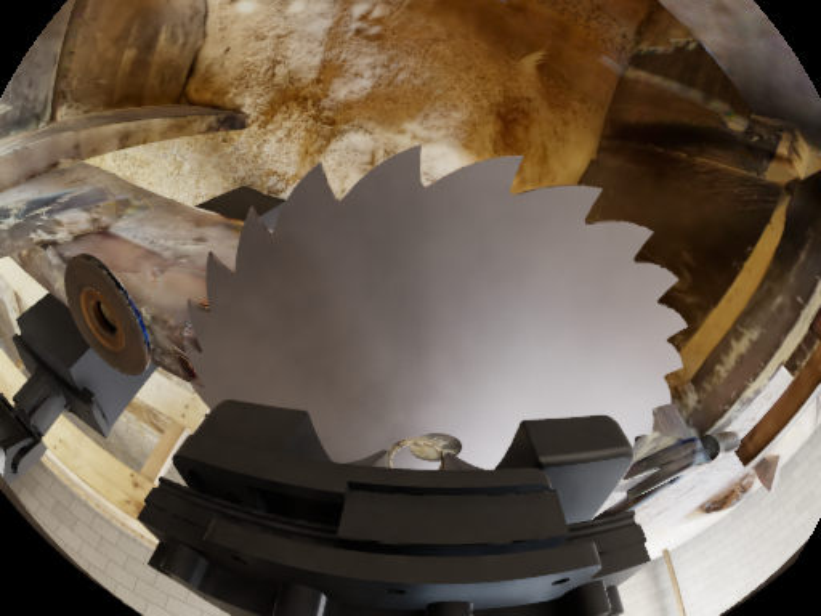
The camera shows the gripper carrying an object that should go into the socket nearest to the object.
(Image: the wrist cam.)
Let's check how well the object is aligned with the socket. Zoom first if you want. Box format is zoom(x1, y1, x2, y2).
zoom(320, 360, 490, 530)
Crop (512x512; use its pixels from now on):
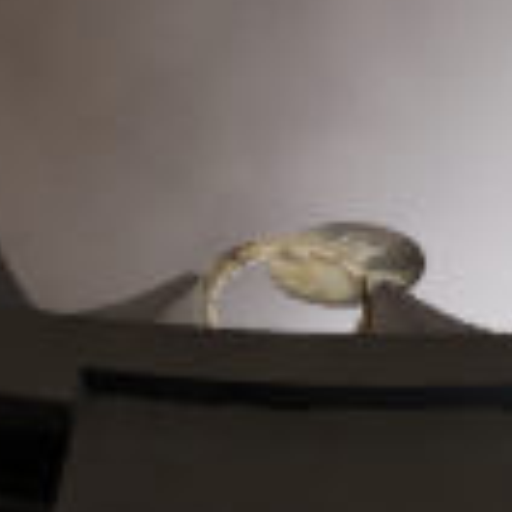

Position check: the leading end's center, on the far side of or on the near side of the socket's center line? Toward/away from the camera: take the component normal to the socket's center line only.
Near side

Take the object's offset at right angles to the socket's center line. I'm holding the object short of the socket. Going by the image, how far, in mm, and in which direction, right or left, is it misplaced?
10.2 mm, left

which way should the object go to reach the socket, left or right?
right

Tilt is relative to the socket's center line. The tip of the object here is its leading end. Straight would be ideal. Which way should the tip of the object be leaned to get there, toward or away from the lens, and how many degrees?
Toward the lens, 19°

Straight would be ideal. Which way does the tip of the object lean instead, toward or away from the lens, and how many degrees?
Away from the lens, 19°
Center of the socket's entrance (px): [345, 268]
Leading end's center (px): [288, 304]
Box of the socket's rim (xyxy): [266, 222, 426, 307]
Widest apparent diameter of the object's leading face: 178 px
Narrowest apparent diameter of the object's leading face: 132 px
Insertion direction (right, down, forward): [0.05, -0.52, 0.85]
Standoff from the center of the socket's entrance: 16.0 mm
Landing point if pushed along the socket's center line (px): [291, 231]
